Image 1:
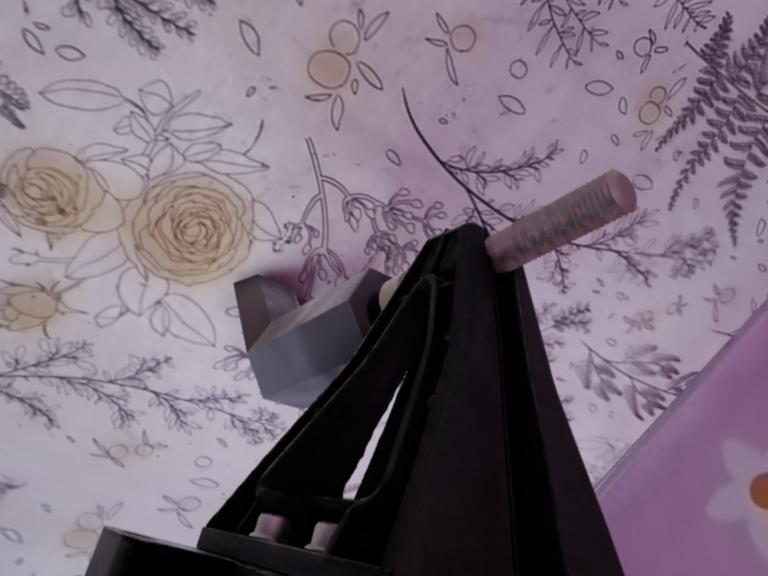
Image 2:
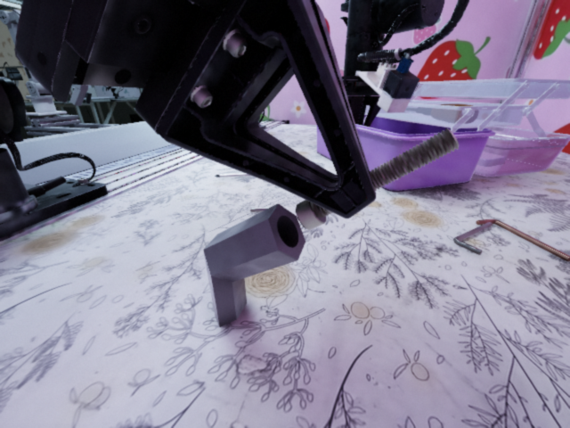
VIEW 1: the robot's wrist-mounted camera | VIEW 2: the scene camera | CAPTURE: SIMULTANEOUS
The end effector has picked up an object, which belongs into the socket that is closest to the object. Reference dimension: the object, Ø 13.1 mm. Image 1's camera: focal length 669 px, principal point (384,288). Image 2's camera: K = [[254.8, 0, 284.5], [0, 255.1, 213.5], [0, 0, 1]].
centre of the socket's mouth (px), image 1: (390,317)
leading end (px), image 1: (399,306)
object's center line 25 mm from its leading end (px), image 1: (472,268)
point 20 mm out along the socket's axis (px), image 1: (448,290)
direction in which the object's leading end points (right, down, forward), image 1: [-0.60, 0.34, 0.72]
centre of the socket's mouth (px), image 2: (288,231)
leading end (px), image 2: (303,217)
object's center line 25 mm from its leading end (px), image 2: (353,191)
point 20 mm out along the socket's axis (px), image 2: (325,215)
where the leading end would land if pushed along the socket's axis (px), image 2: (289,223)
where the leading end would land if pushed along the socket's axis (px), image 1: (376,316)

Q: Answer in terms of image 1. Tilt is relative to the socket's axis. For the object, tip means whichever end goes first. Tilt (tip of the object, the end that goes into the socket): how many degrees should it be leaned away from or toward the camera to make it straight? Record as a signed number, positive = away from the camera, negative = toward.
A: -5°

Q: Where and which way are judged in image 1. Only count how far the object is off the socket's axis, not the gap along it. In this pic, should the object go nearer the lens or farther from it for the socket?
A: Farther

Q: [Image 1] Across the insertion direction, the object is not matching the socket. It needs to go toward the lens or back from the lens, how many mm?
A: Back from the lens, 4.4 mm.

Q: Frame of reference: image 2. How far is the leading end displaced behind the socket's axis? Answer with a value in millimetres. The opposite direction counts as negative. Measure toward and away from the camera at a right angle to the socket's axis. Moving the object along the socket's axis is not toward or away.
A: +3.6

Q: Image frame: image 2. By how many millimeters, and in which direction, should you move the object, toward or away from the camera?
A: 3.6 mm toward the camera
